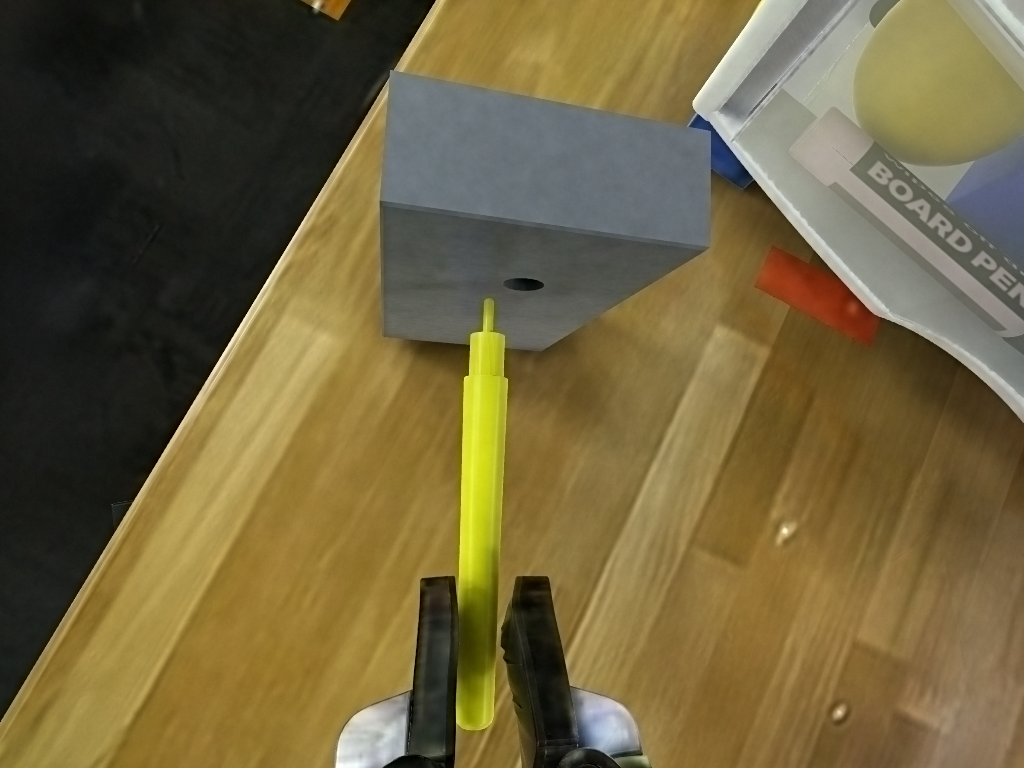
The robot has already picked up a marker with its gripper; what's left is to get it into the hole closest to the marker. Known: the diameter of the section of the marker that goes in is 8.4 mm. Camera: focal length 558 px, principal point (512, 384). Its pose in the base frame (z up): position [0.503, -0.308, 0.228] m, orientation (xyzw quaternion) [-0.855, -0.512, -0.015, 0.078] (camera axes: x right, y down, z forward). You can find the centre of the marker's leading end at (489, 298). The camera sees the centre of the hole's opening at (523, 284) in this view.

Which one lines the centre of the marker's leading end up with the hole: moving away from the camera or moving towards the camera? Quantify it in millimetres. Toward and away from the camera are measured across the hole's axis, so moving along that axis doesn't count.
Away, 2 mm

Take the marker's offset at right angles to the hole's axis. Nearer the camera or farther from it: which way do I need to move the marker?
Farther from it.

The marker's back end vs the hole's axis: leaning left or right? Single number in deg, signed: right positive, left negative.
1.1

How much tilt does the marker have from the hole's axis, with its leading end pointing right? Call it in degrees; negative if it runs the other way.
-1.1

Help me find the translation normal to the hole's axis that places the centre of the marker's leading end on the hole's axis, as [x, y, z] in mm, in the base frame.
[4.5, 7.4, -1.7]

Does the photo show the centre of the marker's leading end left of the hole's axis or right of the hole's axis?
Left

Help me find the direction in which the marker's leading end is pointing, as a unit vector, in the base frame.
[-0.86, 0.51, -0.03]

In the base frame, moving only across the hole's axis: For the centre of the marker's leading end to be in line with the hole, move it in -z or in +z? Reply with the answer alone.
-z

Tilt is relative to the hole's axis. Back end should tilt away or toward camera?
away

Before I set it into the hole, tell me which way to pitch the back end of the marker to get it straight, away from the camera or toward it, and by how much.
Away from the camera by 1.6°
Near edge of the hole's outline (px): (524, 278)
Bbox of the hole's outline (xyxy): [502, 278, 544, 290]
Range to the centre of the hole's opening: 14.5 cm
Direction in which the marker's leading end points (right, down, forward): [0.03, -0.99, 0.15]
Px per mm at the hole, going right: 3.9
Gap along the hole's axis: 5 mm
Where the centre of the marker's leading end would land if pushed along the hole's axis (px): (490, 280)
